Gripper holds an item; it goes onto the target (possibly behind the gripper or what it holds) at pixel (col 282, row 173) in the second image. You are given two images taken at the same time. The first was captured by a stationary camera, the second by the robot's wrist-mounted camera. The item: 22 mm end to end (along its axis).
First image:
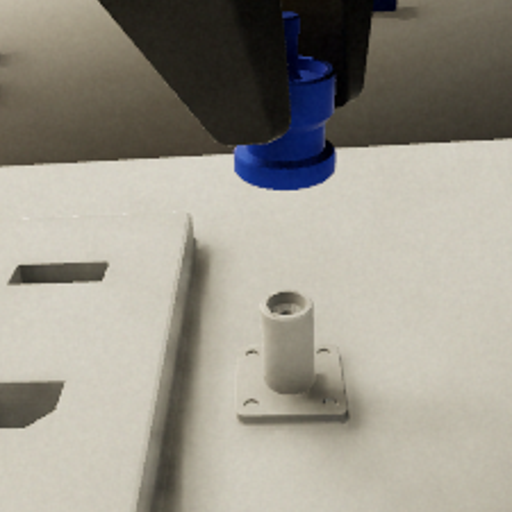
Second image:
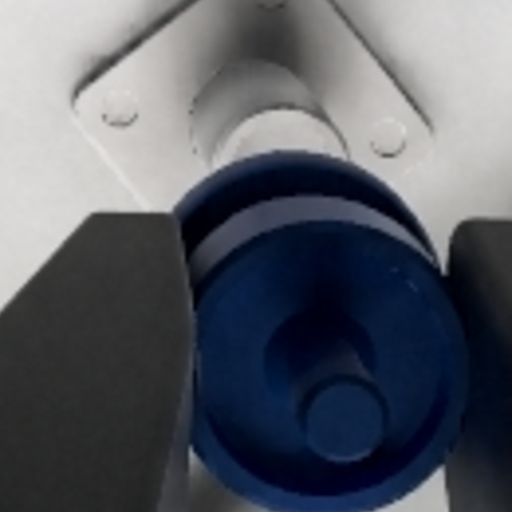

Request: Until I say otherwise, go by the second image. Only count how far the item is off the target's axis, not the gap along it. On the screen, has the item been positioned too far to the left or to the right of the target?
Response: It has been positioned too far to the left.

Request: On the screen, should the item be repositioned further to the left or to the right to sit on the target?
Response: It should be repositioned further to the right.

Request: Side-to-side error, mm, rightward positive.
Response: -2.3 mm

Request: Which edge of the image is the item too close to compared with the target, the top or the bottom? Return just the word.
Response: bottom

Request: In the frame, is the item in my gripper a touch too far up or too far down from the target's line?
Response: down

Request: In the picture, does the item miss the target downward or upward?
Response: It misses downward in the picture.

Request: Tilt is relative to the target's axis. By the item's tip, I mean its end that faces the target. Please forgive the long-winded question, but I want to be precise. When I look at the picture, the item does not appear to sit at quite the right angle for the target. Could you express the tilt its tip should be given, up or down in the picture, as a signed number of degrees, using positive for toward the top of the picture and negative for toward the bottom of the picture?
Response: +2°

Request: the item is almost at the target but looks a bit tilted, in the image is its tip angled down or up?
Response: its tip is angled down.

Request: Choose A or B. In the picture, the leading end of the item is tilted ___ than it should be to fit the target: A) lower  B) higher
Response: A
